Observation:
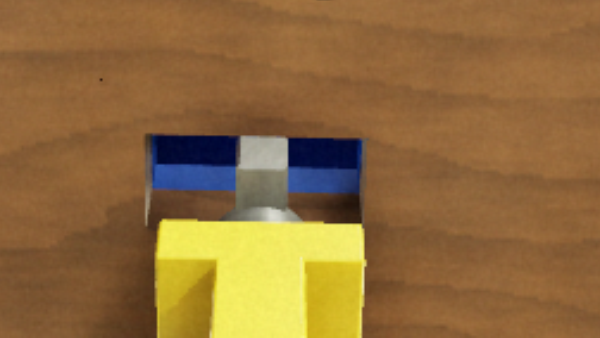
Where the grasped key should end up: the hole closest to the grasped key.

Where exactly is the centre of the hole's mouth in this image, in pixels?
(255, 184)
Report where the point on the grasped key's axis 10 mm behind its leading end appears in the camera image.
(259, 300)
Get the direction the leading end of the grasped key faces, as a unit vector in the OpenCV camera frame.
[0.02, -0.48, 0.88]
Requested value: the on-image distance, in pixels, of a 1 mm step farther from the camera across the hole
10.4
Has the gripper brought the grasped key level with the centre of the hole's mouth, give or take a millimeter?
yes
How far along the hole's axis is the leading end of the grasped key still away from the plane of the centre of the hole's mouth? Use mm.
1.0 mm
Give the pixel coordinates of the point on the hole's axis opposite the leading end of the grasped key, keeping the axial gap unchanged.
(254, 191)
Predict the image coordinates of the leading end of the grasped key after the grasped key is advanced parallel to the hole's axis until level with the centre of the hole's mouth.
(261, 206)
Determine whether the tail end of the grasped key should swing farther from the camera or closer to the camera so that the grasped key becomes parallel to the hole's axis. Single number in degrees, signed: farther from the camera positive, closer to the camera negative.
-6
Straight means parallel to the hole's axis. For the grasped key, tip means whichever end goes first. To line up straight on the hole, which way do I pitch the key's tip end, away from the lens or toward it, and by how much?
Away from the lens, 6°
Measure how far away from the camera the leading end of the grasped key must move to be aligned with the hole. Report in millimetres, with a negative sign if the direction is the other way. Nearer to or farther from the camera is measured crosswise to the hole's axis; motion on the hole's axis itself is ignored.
-2.1
